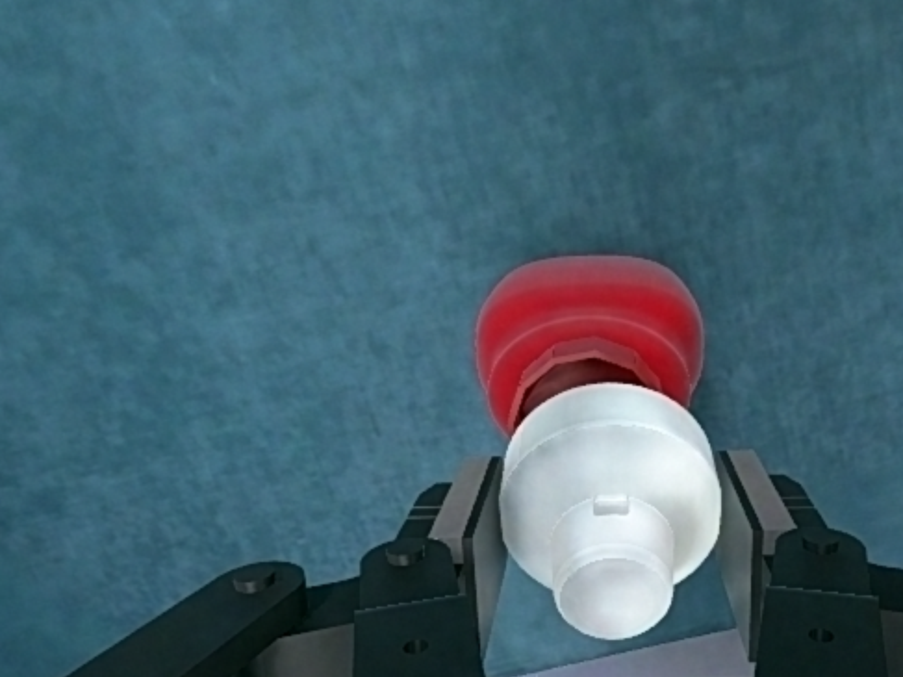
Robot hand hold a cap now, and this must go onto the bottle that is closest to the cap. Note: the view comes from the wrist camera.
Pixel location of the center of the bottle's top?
(589, 430)

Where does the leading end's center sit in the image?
(608, 472)

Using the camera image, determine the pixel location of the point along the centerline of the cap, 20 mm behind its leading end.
(611, 537)

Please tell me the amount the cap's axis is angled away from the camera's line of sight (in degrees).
35.0

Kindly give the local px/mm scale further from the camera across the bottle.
4.3

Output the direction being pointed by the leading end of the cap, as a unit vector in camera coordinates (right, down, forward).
[-0.02, -0.48, 0.88]

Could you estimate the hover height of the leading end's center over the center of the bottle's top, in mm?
17.3

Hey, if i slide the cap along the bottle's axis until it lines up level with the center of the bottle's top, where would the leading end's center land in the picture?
(607, 442)

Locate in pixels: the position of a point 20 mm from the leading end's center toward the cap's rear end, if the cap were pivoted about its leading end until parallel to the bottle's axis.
(611, 516)

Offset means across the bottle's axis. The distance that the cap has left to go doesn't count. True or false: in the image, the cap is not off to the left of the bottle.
True

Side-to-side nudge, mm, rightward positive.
-3.9 mm

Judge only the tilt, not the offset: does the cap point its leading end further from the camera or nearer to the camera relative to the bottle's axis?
nearer

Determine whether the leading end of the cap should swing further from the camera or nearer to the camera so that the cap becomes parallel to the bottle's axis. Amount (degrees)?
12.3° further

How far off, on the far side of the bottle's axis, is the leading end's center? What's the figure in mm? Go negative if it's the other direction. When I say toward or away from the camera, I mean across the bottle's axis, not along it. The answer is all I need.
2.9

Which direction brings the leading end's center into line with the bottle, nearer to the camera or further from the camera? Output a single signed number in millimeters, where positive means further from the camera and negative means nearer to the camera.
-2.9
